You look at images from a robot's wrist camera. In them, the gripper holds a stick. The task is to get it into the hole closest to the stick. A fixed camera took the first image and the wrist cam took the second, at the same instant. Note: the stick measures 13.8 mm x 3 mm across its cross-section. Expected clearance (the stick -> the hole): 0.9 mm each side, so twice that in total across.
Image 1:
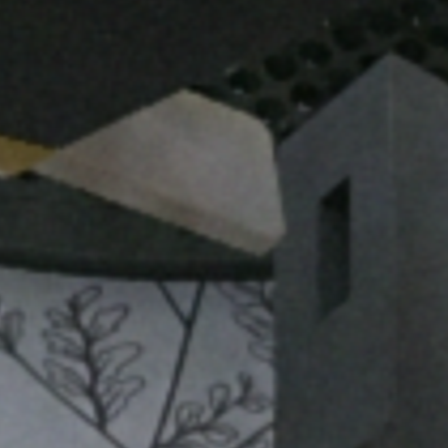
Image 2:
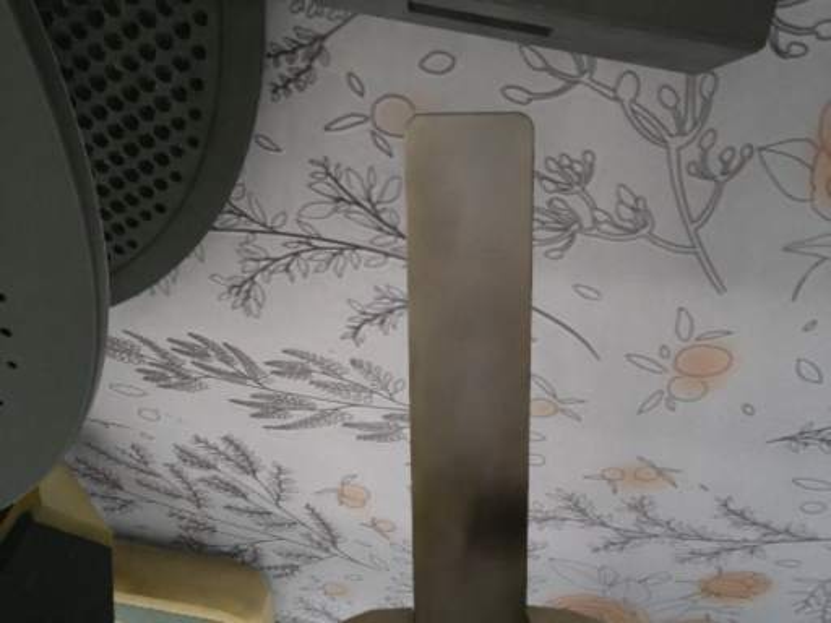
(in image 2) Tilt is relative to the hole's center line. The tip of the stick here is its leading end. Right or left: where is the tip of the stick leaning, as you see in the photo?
left
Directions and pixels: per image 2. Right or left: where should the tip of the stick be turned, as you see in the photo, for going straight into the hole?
right
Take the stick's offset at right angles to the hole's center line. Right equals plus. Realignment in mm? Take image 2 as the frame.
-0.7 mm
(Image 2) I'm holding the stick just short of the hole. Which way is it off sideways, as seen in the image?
Right.
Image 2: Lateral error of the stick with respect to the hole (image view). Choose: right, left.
Right
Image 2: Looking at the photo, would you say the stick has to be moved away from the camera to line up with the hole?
Yes
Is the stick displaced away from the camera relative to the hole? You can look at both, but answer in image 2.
No
